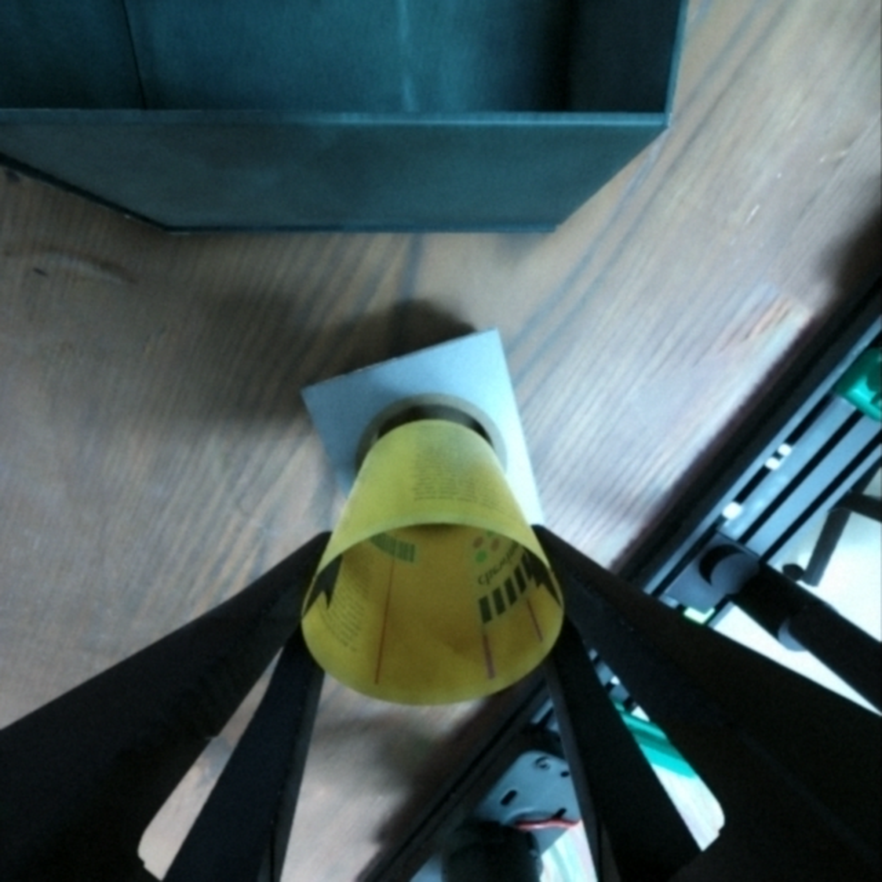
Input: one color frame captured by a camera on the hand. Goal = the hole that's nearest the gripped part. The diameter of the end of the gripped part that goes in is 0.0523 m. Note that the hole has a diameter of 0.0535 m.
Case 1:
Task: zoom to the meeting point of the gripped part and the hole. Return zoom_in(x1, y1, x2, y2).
zoom_in(200, 290, 620, 710)
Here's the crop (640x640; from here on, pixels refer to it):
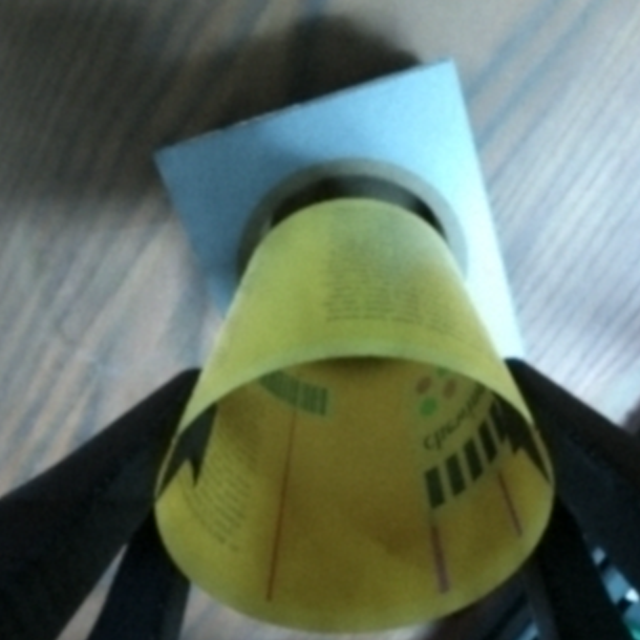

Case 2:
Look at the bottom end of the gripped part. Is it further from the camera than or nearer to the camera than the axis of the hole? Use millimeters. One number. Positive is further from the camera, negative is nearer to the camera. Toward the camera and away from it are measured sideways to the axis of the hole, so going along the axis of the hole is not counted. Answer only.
0.5

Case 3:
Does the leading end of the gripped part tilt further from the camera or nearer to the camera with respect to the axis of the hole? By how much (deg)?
nearer, 6°

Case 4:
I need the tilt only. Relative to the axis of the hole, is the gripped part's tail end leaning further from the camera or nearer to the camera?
further
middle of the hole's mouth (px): (353, 270)
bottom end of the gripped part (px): (351, 287)
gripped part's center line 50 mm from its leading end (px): (355, 439)
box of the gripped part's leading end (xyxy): [255, 198, 446, 364]
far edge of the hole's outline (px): (353, 358)
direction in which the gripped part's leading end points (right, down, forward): [-0.04, -0.38, 0.92]
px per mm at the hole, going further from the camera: 3.5
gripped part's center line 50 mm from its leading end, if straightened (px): (352, 411)
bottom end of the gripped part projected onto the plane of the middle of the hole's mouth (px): (351, 271)
